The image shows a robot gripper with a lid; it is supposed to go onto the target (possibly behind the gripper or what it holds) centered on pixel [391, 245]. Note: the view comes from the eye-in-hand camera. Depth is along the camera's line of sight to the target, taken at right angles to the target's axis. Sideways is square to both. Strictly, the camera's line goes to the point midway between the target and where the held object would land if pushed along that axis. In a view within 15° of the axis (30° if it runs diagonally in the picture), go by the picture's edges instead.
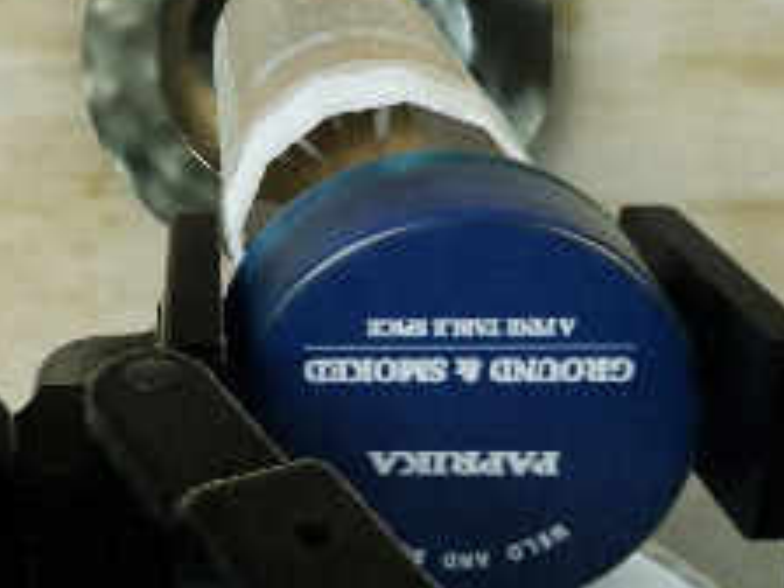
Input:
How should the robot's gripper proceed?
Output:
Swing the lid's back end 2° to the near side, pivoting on its leading end. Then guide it straight on.
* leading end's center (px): (434, 350)
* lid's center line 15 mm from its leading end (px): (462, 424)
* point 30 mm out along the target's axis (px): (432, 349)
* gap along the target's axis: 31 mm
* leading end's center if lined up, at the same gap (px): (433, 353)
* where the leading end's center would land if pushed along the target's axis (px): (391, 242)
